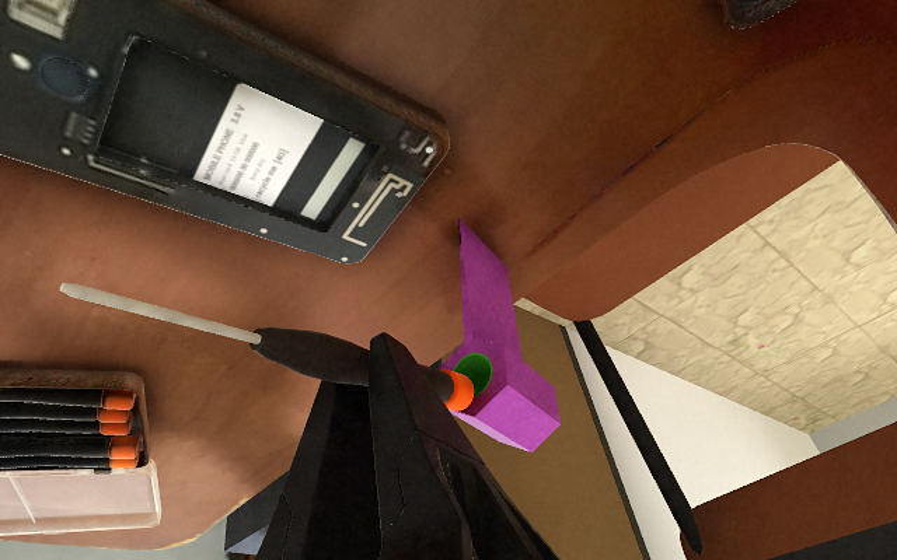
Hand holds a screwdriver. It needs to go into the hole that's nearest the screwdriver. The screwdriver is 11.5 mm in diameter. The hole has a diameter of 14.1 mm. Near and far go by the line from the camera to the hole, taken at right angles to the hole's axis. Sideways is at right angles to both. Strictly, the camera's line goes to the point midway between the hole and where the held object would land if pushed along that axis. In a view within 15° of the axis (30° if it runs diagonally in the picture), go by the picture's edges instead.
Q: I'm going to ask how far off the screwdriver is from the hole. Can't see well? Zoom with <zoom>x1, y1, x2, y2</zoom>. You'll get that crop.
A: <zoom>400, 330, 560, 490</zoom>
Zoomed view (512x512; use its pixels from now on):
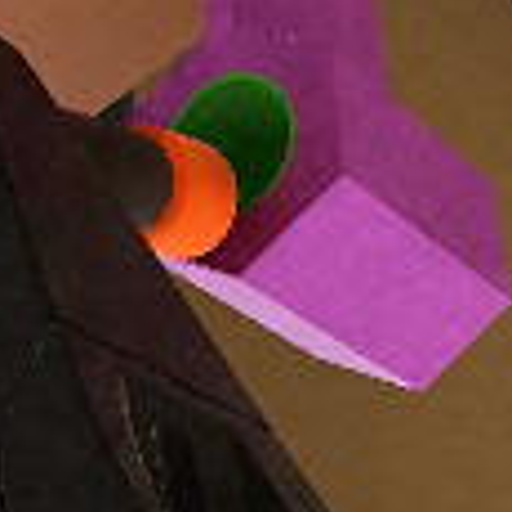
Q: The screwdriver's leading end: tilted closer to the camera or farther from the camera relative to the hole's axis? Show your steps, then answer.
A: Leading end at (190, 200)
10 mm back along its center line: (140, 187)
If it were straight, that would be at (134, 163)
The difference has a component of 16.1 px closer to the camera
At about 8.09 px/mm, that's 16.1 / 8.09 = 2.0 mm
Its tail end leans asin(2.0 / 10) = 12° that way, so its leading end points farther from the camera
So: Farther
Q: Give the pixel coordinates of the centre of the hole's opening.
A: (228, 144)
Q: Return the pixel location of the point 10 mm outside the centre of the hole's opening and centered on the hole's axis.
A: (175, 107)
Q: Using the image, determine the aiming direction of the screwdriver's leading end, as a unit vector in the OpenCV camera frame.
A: [0.48, 0.28, 0.83]
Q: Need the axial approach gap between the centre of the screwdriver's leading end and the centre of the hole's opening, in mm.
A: 3.4
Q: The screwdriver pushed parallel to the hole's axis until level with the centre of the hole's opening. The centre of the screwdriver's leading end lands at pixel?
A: (207, 211)
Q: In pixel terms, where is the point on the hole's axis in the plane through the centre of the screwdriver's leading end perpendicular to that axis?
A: (211, 132)
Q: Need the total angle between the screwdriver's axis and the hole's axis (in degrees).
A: 14
